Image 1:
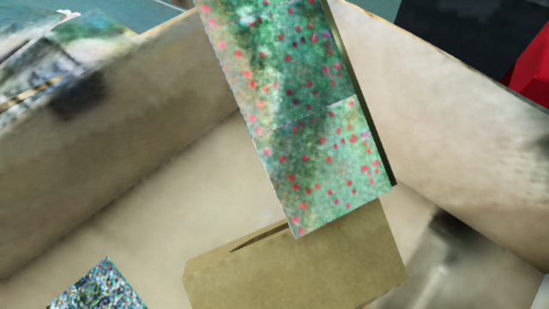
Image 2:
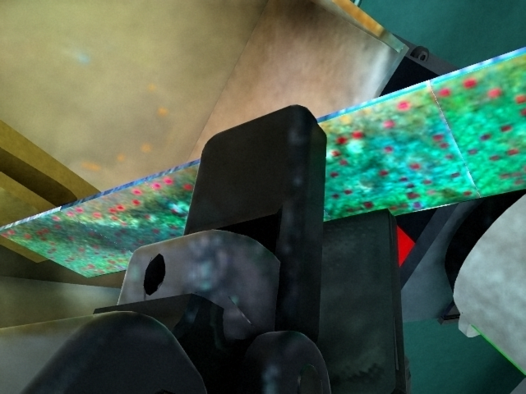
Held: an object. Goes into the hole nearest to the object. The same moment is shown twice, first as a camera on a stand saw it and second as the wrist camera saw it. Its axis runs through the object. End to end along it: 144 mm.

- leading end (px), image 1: (347, 210)
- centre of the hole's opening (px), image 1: (283, 226)
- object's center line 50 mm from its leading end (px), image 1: (277, 36)
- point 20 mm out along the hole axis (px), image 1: (261, 168)
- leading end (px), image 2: (51, 252)
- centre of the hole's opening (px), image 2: (25, 173)
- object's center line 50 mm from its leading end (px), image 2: (177, 219)
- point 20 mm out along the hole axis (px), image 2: (73, 153)
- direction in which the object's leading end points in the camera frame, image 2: [-0.83, 0.22, 0.51]
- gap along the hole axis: 2 mm
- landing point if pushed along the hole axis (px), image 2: (47, 254)
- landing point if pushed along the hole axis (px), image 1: (349, 215)

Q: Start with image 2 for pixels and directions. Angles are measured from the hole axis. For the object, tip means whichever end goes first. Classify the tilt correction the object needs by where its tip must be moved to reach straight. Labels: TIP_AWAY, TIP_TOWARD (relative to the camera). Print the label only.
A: TIP_TOWARD

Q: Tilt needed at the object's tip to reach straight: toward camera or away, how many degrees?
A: Toward, 5.9°

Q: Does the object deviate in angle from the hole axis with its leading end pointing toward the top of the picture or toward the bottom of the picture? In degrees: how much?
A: up, 0.7°

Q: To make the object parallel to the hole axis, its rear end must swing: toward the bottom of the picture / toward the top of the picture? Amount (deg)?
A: up, 0.7°

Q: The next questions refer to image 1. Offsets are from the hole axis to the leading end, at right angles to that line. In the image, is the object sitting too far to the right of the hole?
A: Yes

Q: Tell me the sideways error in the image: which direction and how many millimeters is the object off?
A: Right, 20 mm

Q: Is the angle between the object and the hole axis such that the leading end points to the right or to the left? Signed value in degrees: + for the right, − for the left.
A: 2.0

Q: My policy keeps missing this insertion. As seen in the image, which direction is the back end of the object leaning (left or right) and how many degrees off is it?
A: Left, 2.0 degrees
